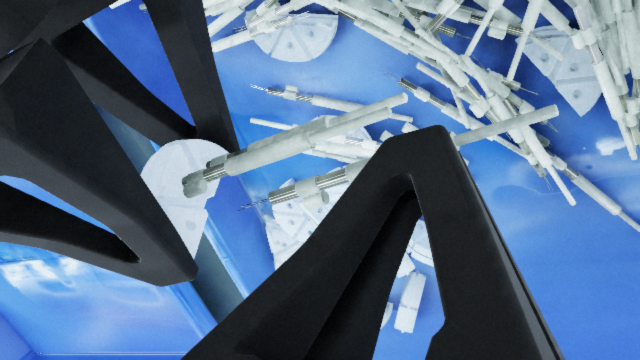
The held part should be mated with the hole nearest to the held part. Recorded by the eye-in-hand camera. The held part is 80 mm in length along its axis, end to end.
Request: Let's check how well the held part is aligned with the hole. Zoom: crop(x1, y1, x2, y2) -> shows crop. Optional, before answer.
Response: crop(160, 120, 350, 310)
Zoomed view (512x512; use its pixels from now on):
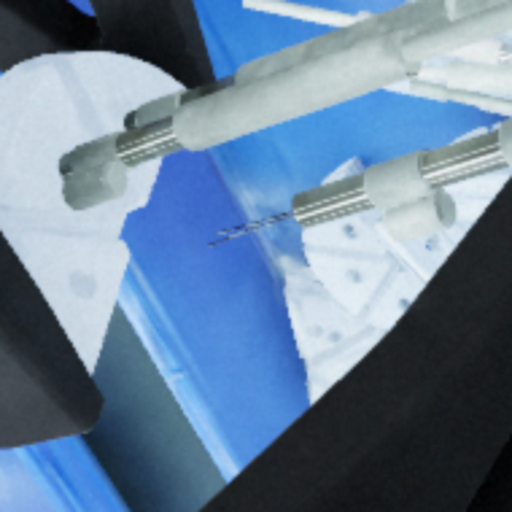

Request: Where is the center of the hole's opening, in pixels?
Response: (81, 282)

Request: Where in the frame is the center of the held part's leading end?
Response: (212, 239)

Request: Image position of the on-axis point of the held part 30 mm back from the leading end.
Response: (481, 156)

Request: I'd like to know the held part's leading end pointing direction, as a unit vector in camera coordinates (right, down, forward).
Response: [-0.84, 0.26, 0.47]

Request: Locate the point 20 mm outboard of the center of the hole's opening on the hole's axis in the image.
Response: (231, 237)

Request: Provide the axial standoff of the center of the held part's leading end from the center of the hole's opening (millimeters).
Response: 16.3 mm

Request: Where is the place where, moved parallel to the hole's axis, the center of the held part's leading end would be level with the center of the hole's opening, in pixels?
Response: (90, 275)

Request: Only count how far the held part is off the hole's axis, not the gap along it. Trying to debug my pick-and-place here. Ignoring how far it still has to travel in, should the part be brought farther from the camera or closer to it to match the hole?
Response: Closer

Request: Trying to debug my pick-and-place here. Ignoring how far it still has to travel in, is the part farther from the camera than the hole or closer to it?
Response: Farther

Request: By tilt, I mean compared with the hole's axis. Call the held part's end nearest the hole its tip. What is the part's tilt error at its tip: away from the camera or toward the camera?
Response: The tip is off by 3.8° toward the camera.

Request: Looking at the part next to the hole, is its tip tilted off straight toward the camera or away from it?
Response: Its tip is tilted off toward the camera.

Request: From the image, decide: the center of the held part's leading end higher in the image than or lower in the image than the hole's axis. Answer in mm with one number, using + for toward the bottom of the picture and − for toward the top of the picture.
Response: -0.4
